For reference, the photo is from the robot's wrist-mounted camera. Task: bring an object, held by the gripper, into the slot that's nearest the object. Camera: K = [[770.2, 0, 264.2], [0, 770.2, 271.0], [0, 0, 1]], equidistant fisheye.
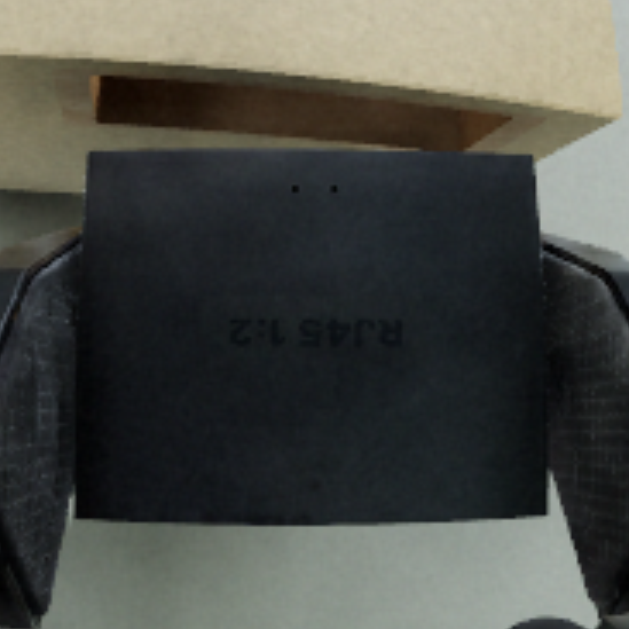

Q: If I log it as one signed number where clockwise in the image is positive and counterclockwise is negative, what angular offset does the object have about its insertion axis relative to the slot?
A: -10°
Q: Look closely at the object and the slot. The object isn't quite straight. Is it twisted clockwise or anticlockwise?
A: anticlockwise
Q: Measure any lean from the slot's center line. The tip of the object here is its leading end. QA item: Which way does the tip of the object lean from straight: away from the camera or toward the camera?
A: The tip leans 3° away from the camera.
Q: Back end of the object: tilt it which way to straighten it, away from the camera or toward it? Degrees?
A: Away from the camera, 3°
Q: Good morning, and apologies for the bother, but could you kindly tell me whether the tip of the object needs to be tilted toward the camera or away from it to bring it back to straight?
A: Toward
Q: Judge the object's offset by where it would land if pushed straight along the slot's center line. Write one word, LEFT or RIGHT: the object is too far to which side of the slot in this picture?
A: RIGHT
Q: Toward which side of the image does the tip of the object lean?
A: Left
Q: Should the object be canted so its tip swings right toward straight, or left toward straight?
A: Right
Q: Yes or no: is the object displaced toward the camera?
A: Yes
